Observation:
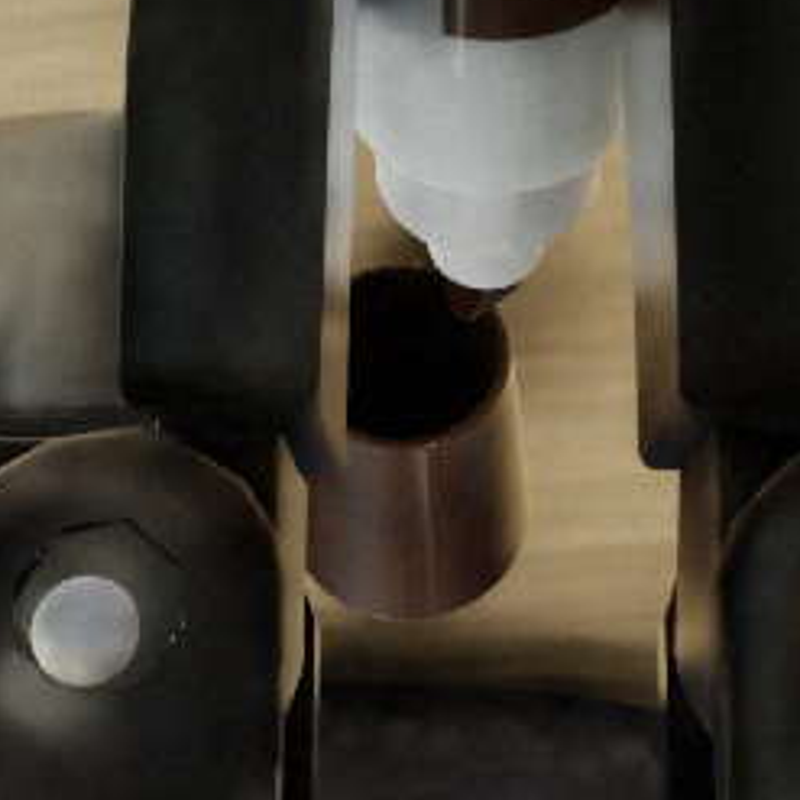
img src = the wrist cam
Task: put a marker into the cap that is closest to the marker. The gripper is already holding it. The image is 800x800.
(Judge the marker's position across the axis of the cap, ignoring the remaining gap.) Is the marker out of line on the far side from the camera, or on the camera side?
On the camera side, 11 mm.
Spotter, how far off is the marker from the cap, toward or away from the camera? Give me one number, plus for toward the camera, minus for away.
+11 mm
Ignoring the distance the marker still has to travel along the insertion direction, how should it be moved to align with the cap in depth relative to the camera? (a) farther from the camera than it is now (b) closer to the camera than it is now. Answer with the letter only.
a
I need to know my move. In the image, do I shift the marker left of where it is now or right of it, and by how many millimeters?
Left of it, 6 mm
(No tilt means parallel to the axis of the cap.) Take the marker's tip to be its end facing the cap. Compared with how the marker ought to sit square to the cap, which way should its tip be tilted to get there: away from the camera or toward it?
Away from the camera
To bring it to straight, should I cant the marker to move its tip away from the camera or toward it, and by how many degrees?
Tip away from the camera, 3.2°
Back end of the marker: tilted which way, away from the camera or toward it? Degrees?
Away from the camera, 3.2°
